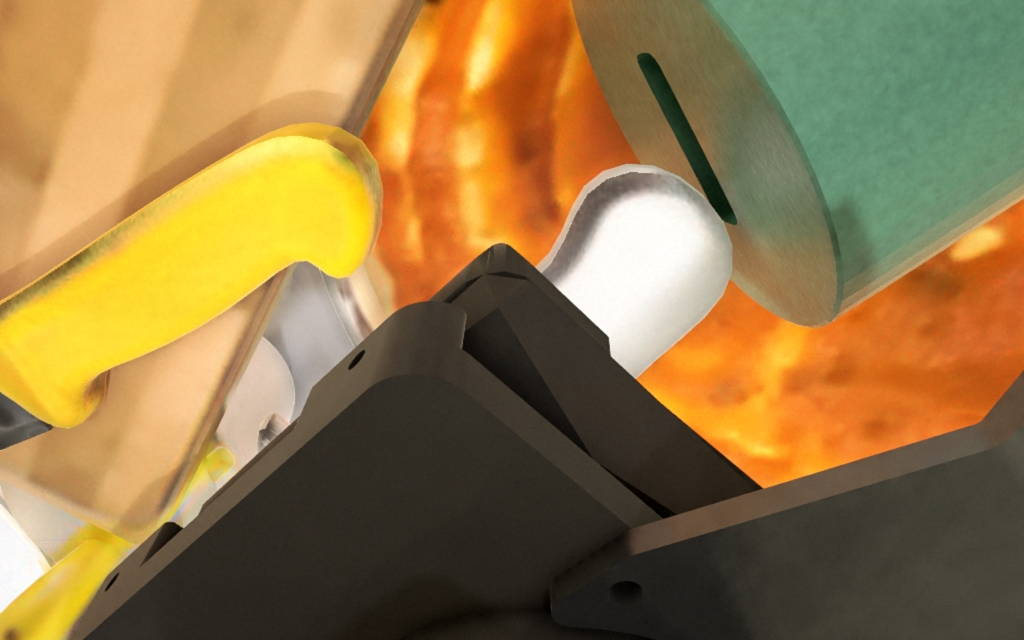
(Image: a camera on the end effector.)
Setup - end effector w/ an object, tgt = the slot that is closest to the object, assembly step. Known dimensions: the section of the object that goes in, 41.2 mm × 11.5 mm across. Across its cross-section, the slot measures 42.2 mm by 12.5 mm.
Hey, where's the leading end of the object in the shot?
[709, 202]

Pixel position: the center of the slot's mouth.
[688, 141]

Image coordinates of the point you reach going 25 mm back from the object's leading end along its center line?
[619, 275]

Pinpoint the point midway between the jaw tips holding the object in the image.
[540, 333]

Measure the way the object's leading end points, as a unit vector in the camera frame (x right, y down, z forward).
[0.74, -0.62, -0.26]

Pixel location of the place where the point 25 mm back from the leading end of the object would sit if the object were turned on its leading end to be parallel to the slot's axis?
[612, 265]

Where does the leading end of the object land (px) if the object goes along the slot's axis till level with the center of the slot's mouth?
[719, 196]

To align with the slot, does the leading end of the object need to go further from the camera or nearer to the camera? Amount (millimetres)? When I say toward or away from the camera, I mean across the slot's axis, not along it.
nearer, 2 mm

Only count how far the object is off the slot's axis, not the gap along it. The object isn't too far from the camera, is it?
Yes, it is.

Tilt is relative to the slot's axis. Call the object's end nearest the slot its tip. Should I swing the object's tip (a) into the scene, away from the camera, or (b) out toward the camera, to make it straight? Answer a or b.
a

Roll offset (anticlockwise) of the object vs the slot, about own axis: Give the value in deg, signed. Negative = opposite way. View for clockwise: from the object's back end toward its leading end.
1

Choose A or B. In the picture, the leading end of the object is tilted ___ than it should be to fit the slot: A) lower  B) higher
B

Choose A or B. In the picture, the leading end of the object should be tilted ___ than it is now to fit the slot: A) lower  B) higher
A

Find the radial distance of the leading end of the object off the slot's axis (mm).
14 mm

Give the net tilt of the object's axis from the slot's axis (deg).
16°
